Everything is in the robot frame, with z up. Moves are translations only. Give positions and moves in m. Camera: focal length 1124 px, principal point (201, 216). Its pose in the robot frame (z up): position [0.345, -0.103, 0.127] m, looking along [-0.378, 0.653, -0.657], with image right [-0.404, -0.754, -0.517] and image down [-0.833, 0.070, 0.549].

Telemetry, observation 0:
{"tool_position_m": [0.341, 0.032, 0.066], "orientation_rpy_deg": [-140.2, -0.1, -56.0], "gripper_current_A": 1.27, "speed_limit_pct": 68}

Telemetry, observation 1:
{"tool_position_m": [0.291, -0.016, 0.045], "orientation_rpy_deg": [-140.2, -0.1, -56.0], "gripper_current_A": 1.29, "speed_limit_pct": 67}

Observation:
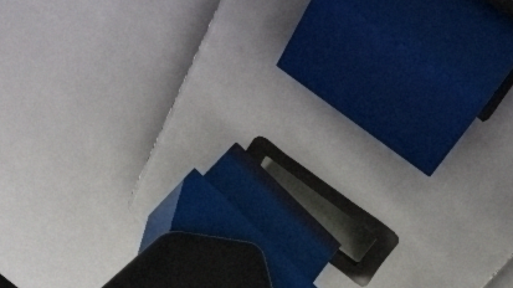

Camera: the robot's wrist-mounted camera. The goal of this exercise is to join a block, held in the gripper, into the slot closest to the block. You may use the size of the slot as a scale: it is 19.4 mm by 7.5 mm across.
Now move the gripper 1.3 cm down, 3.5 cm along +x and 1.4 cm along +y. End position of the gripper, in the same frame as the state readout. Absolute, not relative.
[0.326, -0.002, 0.032]

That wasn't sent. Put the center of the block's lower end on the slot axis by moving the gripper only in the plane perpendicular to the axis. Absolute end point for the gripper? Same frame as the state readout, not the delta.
[0.282, -0.010, 0.045]
